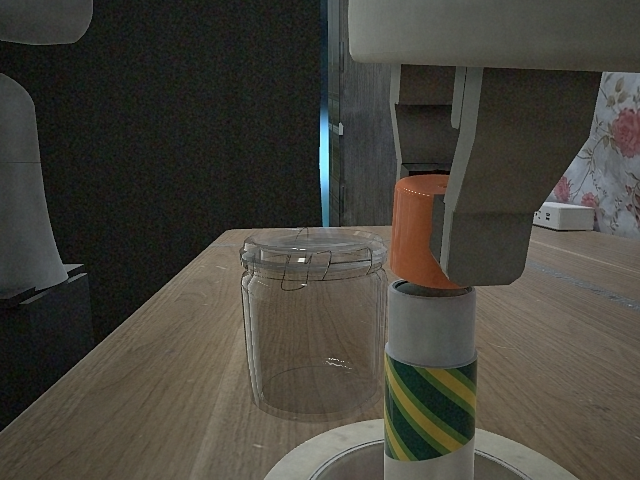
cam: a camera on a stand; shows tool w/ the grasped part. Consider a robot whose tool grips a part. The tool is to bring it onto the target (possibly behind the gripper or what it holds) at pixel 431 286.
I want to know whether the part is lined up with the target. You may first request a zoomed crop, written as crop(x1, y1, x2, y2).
crop(300, 170, 480, 350)
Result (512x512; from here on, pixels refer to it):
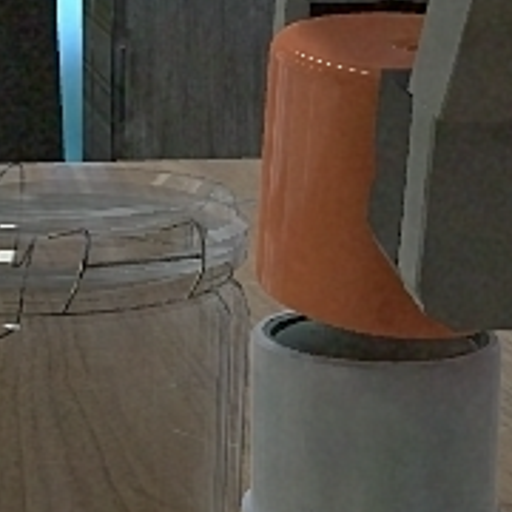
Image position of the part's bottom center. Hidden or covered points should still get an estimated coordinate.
[388, 278]
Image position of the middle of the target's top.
[374, 331]
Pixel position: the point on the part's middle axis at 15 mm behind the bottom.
[403, 136]
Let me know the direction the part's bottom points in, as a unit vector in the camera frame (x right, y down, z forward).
[-0.01, 0.93, 0.35]
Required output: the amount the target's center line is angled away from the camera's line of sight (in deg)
76
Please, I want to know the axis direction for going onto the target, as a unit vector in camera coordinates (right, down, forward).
[0.02, 0.99, 0.15]
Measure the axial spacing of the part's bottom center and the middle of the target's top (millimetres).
5.2
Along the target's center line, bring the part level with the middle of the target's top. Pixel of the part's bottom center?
[387, 329]
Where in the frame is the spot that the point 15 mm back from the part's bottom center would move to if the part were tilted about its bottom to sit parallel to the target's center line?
[391, 129]
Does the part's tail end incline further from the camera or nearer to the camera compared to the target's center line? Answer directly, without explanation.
Nearer
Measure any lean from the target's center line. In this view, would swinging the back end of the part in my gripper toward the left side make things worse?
No
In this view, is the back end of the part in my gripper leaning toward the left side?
No
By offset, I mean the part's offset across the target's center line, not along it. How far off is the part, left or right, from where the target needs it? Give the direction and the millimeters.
1.3 mm right
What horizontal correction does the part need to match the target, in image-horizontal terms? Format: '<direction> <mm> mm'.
left 1.3 mm
